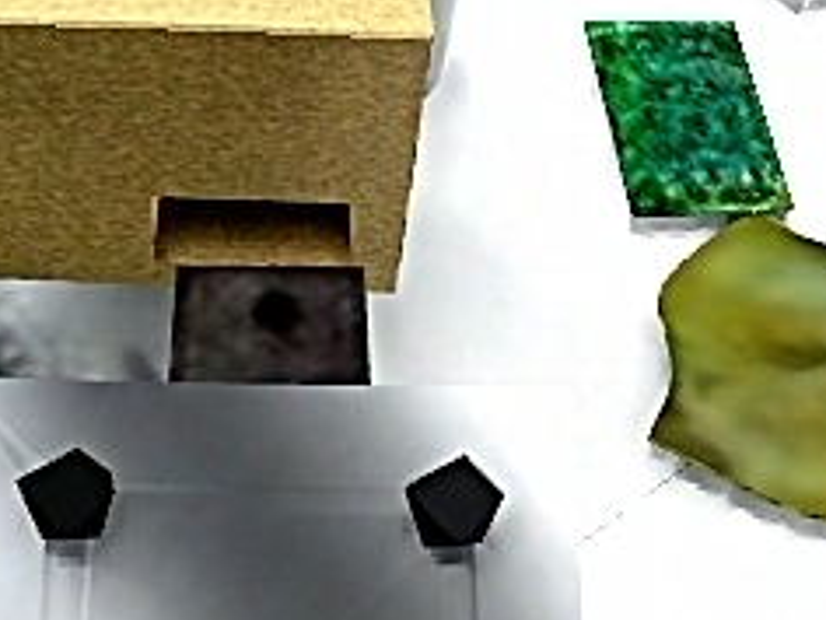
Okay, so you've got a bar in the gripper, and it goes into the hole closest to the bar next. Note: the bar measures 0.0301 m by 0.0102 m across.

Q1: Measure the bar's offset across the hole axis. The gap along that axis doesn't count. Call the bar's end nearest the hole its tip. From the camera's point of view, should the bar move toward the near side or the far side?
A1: Toward the far side.

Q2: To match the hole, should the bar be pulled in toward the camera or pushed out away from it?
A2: Pushed out

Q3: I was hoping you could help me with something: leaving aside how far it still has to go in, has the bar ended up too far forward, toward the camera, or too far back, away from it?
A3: forward

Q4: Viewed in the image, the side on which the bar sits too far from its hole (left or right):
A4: Right
